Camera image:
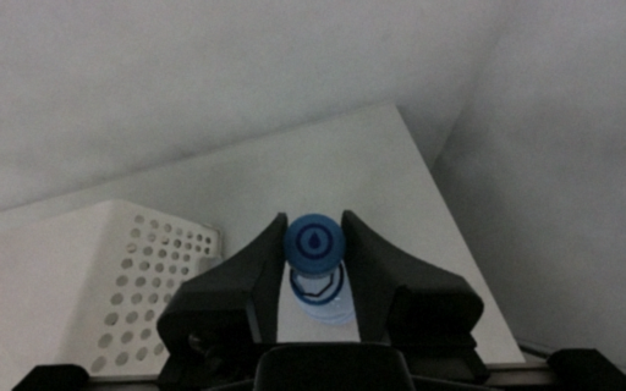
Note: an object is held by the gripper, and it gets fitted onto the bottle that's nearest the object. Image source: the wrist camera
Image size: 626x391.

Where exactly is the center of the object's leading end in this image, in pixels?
(314, 248)

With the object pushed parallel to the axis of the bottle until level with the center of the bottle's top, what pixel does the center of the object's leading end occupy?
(315, 250)

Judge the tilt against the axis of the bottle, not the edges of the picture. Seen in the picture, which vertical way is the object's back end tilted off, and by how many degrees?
Up, 4°

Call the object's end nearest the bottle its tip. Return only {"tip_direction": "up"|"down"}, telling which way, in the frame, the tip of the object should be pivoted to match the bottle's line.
{"tip_direction": "up"}

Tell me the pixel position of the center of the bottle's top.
(311, 271)

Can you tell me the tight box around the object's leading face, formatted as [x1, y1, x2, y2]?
[285, 222, 342, 279]

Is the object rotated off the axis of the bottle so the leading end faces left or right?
left

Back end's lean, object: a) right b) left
a

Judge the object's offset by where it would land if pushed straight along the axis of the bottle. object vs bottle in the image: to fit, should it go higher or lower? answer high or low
low

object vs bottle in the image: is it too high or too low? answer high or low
high

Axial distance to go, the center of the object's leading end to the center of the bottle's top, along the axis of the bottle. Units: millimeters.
Can't tell exactly from nearly end-on: probably 0 to 7 mm. A look from the side would settle it.

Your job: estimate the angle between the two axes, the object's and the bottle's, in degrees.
14°
